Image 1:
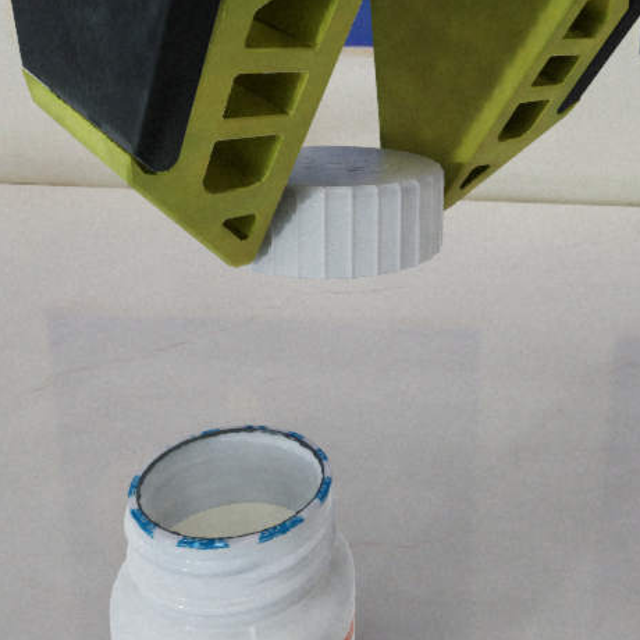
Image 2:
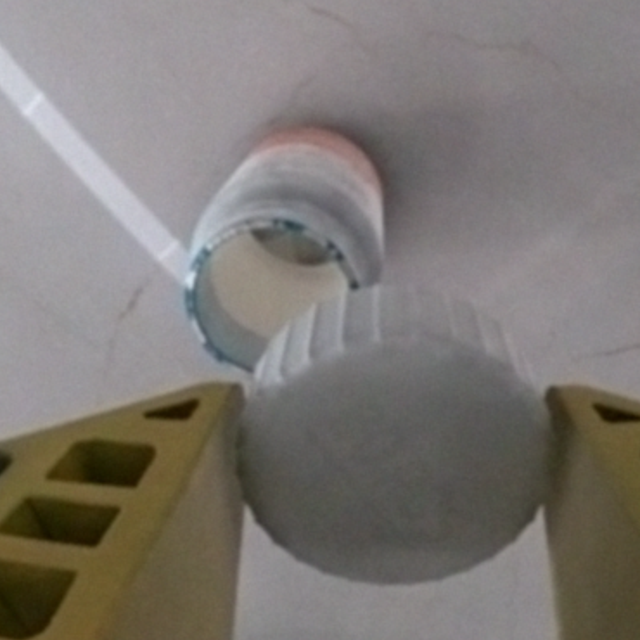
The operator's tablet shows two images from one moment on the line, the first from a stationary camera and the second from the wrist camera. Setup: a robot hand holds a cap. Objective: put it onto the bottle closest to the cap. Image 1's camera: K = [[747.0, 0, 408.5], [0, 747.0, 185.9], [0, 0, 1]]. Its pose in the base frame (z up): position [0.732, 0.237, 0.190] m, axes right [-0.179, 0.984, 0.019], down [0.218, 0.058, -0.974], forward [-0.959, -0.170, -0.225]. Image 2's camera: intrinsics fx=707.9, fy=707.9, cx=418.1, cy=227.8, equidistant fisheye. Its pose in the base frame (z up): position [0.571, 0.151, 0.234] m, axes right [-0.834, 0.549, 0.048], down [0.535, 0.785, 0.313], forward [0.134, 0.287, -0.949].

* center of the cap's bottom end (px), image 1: (331, 242)
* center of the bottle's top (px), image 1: (233, 476)
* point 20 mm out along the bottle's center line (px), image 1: (229, 373)
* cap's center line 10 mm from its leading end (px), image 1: (331, 190)
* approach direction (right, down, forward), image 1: [-0.02, 0.97, 0.23]
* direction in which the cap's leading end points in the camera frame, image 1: [-0.02, 0.98, 0.22]
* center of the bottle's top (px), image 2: (272, 305)
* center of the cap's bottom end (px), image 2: (393, 415)
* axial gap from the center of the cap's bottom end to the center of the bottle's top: 38.8 mm
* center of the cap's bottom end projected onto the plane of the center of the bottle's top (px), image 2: (390, 305)
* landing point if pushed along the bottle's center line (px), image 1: (332, 427)
